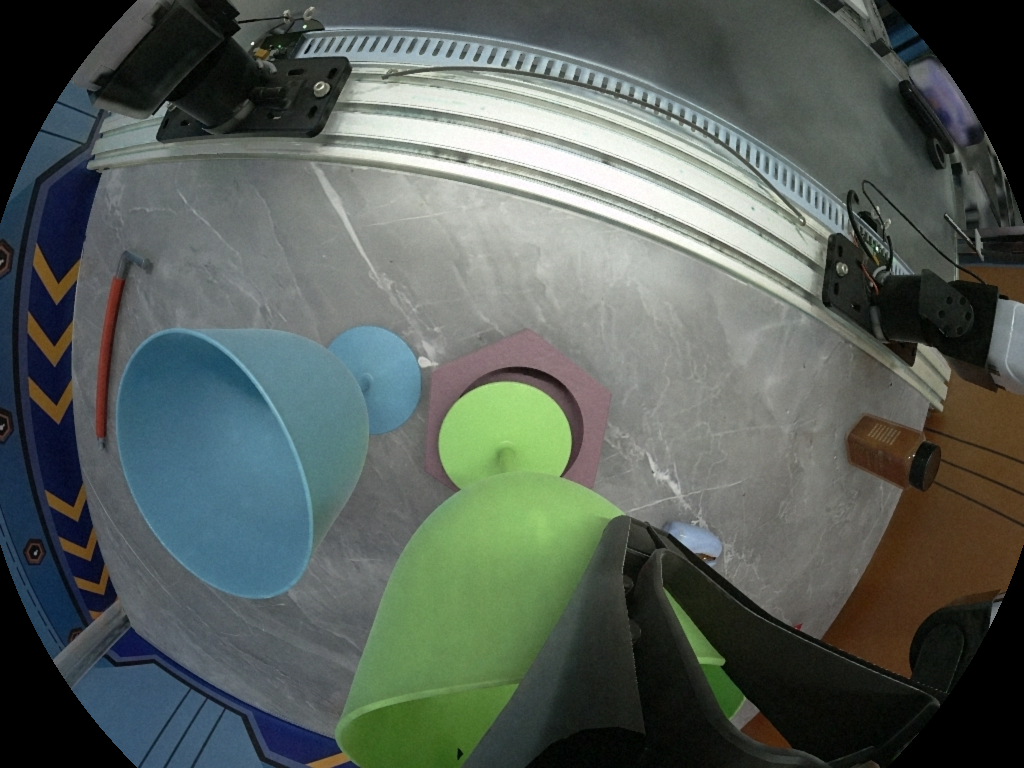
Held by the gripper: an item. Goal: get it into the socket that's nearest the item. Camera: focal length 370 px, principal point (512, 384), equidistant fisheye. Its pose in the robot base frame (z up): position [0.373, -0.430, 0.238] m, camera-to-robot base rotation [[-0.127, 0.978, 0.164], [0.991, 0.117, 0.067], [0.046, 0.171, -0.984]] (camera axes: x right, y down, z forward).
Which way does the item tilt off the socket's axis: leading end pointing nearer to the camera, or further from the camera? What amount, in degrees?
4 degrees nearer
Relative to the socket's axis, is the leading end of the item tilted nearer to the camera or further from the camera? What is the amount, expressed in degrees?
4 degrees nearer
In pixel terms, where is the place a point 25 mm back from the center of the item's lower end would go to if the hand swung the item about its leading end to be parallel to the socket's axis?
(506, 463)
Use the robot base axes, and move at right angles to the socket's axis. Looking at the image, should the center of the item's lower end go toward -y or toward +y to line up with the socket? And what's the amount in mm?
6 mm +y
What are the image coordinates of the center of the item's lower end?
(505, 446)
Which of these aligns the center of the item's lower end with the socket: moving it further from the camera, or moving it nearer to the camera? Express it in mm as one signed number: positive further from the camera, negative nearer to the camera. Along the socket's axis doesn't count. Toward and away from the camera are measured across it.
-4
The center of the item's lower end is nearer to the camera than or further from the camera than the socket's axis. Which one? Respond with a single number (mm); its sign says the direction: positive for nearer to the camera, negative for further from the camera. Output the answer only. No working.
-4
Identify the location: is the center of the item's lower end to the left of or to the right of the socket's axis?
left
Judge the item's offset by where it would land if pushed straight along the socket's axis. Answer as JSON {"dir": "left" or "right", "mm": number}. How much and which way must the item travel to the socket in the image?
{"dir": "right", "mm": 7}
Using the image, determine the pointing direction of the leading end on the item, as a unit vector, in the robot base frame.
[-0.06, -0.03, -1.00]
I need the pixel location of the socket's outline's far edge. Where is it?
(524, 494)
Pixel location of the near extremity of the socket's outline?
(507, 367)
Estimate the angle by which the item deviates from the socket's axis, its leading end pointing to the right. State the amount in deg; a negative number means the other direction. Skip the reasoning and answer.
-1
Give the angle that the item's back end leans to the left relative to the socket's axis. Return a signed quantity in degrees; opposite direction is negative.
-1
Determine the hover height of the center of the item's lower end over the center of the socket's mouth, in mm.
6
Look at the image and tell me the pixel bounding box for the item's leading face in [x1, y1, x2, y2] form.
[438, 381, 570, 502]
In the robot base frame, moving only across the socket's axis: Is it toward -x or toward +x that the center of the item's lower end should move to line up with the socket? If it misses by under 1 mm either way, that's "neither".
-x
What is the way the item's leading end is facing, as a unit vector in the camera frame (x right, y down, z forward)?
[-0.07, -0.24, 0.97]
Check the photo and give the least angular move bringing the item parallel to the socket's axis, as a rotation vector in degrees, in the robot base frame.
[2, -4, 0]
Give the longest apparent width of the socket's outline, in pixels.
135
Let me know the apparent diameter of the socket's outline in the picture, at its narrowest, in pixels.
128
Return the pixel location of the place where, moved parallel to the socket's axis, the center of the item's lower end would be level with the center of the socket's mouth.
(505, 442)
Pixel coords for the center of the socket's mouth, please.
(516, 434)
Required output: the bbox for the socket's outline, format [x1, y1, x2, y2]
[449, 366, 583, 494]
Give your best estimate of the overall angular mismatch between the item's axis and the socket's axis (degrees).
4
